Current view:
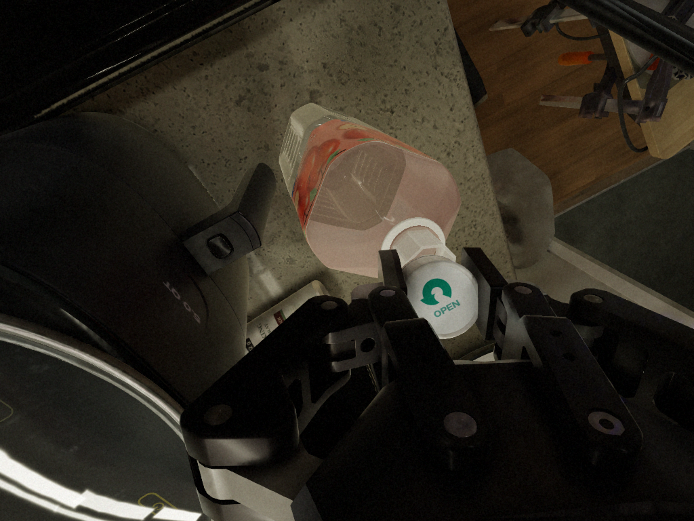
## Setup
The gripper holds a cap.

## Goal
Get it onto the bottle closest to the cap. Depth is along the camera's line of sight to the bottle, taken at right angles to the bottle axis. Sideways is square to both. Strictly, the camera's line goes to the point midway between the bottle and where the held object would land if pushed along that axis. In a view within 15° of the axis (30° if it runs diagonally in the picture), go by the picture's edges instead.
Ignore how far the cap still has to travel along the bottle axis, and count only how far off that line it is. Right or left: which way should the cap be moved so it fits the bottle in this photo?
right
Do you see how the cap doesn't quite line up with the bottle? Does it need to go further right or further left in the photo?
It needs to go further right.
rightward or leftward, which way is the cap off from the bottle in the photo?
leftward
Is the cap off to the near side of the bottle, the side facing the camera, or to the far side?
far
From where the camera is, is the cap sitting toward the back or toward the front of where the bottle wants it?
back
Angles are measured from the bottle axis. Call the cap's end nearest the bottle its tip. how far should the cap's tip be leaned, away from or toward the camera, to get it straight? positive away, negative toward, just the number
-25°
